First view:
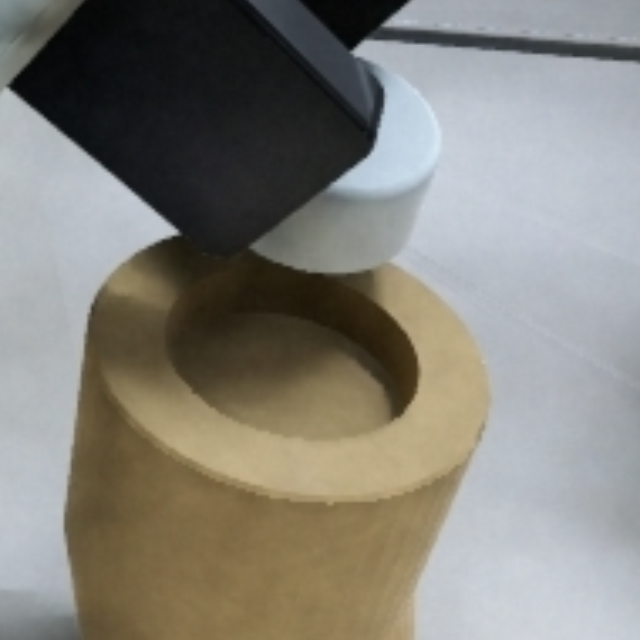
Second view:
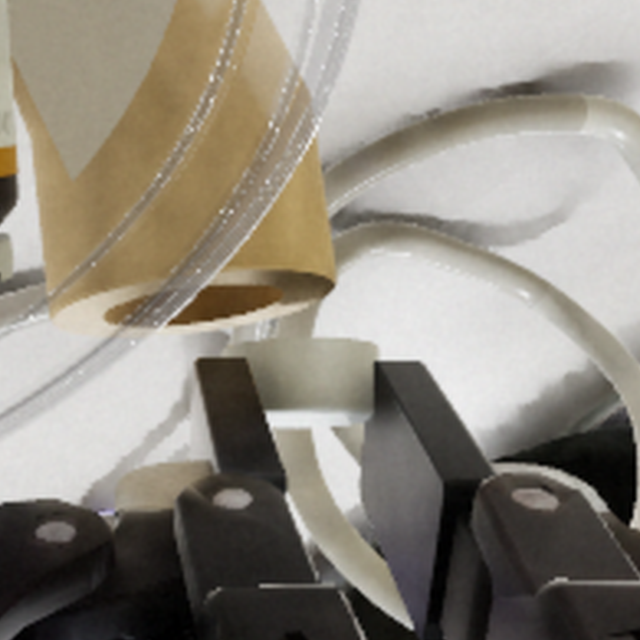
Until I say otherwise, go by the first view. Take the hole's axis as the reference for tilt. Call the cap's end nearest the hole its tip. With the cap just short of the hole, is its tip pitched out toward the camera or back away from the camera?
Back away from the camera
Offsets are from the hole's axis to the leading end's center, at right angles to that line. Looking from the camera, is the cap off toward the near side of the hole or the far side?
Far side
